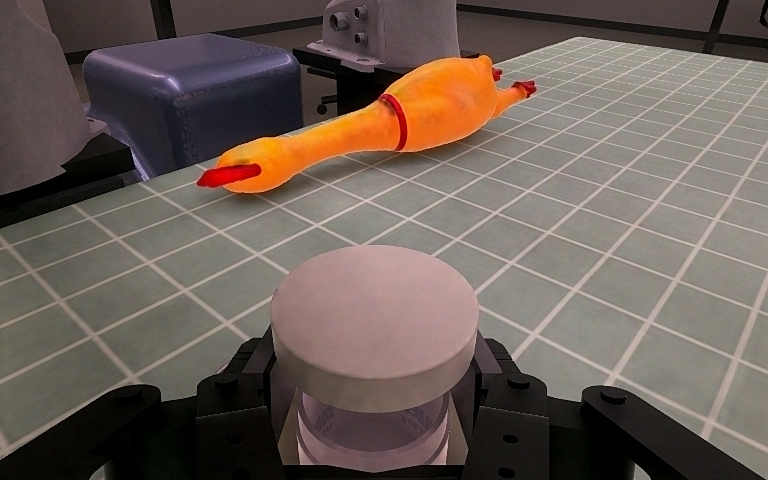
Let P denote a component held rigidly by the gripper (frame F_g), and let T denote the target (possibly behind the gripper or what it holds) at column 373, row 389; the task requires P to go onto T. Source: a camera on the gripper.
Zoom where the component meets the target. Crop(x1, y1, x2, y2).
crop(160, 130, 510, 480)
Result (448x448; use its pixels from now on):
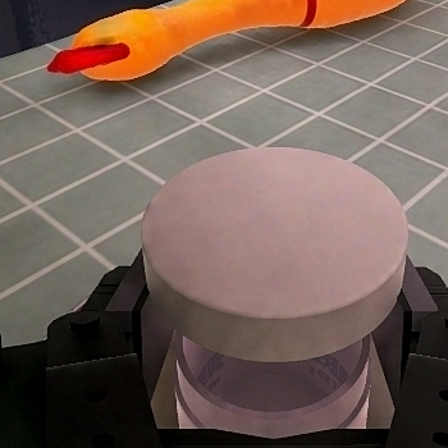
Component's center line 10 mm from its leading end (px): [275, 221]

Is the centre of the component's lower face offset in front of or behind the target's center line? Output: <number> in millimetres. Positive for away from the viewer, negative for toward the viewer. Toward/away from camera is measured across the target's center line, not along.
-3.2

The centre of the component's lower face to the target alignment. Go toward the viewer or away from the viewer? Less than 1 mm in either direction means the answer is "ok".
Away
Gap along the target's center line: 25.3 mm
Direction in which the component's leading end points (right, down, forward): [-0.02, 0.85, 0.52]
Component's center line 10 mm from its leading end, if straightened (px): [275, 221]

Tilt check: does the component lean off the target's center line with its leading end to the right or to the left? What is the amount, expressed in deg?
0°
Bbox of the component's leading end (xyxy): [146, 185, 401, 362]
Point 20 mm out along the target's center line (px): [273, 267]
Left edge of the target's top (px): [174, 331]
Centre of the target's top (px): [272, 332]
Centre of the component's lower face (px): [275, 259]
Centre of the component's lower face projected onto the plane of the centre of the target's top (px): [273, 342]
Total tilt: 0°
